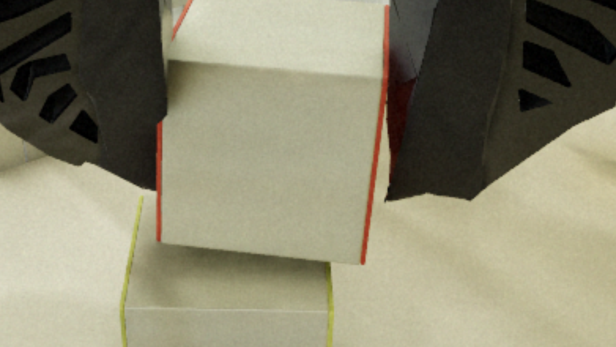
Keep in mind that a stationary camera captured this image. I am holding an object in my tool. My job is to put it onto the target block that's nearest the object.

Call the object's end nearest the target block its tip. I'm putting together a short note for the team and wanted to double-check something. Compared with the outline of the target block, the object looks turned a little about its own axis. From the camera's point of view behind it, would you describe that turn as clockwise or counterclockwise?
Clockwise
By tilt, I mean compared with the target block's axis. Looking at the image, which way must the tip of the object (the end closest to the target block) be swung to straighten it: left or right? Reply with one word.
right
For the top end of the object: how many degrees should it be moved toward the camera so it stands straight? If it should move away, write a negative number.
+4°
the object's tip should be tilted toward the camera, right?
no
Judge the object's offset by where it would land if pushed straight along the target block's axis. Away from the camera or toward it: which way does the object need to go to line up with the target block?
toward
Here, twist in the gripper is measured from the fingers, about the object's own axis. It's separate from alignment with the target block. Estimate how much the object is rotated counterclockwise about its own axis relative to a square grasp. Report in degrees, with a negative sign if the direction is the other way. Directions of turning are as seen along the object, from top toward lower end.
-6
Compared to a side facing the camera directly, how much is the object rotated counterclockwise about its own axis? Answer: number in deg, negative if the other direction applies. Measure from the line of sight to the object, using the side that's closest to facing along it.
-4
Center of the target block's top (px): (228, 247)
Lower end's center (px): (269, 205)
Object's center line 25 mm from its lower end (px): (279, 54)
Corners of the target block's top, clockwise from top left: (138, 192), (325, 195), (335, 311), (117, 307)
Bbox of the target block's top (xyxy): [117, 192, 335, 311]
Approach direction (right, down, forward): [0.04, 0.83, 0.55]
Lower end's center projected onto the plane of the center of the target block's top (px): (268, 219)
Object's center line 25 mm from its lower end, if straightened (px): (271, 59)
